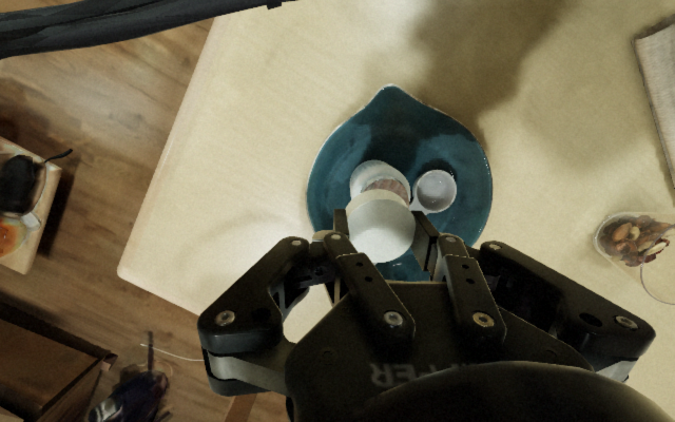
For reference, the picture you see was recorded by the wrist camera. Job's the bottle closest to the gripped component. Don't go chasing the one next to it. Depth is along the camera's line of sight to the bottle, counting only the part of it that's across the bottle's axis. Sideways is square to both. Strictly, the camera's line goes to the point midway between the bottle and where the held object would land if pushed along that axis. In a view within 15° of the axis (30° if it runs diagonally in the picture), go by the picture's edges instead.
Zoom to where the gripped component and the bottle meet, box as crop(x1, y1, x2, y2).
crop(320, 150, 460, 290)
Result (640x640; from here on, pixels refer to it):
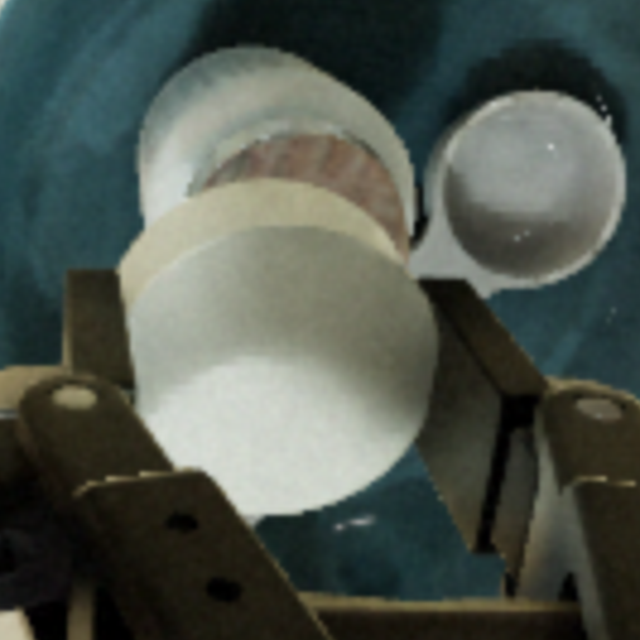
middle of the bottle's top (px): (302, 242)
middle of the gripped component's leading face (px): (257, 323)
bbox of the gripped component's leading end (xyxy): [104, 178, 409, 453]
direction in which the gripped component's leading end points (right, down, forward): [-0.02, -0.41, 0.91]
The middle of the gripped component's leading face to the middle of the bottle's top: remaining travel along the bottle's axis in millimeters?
Unclear at this size: probably 17 to 39 mm. A closer look would settle it.
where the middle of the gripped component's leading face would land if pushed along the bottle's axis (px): (237, 269)
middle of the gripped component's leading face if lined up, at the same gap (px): (332, 291)
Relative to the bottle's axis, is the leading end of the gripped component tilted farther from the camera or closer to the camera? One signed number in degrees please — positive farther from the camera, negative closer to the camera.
-9
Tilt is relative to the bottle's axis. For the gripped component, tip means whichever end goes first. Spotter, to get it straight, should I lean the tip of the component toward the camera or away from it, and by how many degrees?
Away from the camera, 9°
